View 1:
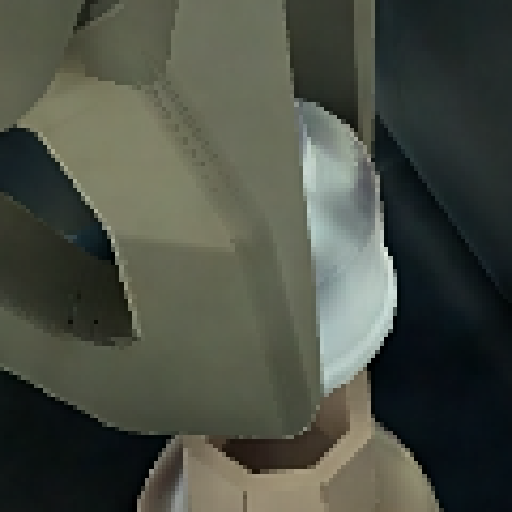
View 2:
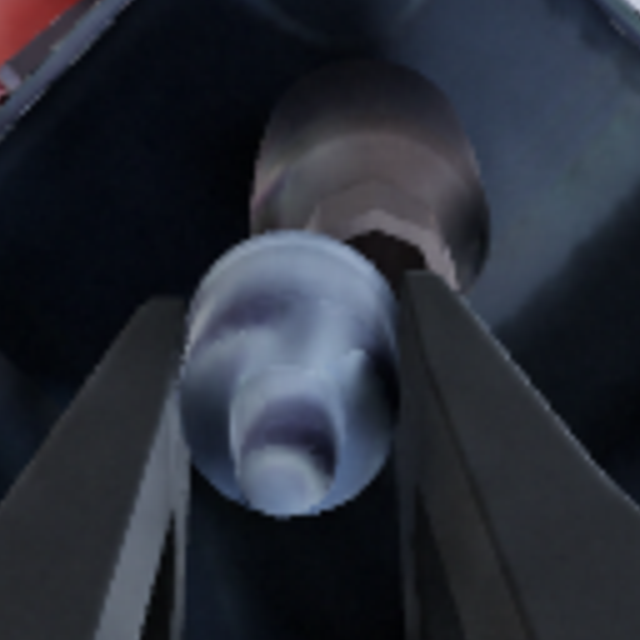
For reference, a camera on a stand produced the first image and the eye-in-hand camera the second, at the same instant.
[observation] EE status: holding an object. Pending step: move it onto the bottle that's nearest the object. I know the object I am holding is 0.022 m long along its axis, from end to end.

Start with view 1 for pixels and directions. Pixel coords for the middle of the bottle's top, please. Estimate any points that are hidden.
x=276, y=409
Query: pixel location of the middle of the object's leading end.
x=261, y=303
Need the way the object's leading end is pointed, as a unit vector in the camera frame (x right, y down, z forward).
[0.05, 0.54, 0.84]
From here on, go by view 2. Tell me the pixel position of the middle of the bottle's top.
x=374, y=290
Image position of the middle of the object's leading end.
x=295, y=336
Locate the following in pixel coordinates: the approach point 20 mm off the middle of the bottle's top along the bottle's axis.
x=380, y=403
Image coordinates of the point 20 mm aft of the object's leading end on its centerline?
x=288, y=461
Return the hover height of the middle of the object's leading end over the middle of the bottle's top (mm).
2.2 mm
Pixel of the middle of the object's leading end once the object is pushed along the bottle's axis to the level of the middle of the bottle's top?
x=296, y=325
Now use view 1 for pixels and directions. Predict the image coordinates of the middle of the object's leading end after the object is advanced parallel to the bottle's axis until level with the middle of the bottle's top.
x=262, y=322
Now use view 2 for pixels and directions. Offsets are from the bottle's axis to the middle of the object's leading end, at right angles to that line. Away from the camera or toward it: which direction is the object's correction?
Toward the camera.
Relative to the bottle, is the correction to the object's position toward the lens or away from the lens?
Toward the lens
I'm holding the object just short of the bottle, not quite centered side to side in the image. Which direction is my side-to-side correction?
Rightward.
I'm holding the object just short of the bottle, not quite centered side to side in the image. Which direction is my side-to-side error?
Leftward.
